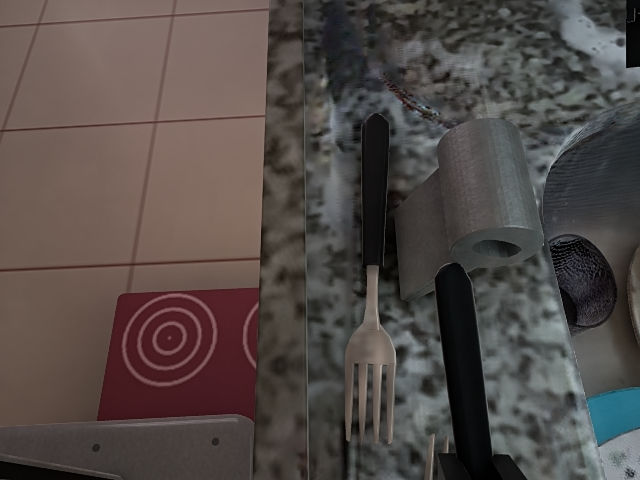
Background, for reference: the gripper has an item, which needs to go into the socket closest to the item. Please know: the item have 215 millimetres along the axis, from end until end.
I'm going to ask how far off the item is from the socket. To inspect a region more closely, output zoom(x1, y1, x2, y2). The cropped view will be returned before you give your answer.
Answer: zoom(340, 170, 600, 430)
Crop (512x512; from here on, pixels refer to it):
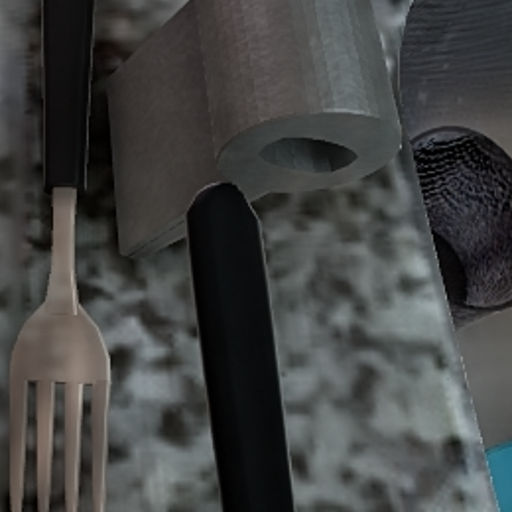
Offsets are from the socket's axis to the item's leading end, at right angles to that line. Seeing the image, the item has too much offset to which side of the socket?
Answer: The left
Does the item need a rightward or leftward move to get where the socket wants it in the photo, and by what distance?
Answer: Rightward, 18 mm
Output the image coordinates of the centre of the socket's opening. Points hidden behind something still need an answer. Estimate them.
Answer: (308, 155)
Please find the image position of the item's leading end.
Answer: (218, 191)
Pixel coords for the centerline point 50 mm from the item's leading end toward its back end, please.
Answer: (250, 441)
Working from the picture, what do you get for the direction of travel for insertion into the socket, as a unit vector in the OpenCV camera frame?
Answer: [0.00, -0.88, 0.47]
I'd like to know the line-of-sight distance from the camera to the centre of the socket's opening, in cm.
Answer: 22.2 cm
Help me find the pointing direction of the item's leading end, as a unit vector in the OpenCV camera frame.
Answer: [0.00, -0.88, 0.47]
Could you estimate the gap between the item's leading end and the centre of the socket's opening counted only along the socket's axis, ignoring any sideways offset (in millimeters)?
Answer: 7 mm
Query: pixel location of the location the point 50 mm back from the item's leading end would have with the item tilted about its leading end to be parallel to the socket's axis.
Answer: (251, 441)
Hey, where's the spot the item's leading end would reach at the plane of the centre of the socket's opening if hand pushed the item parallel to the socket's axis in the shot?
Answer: (214, 160)
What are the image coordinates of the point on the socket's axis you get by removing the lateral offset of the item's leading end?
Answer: (313, 186)
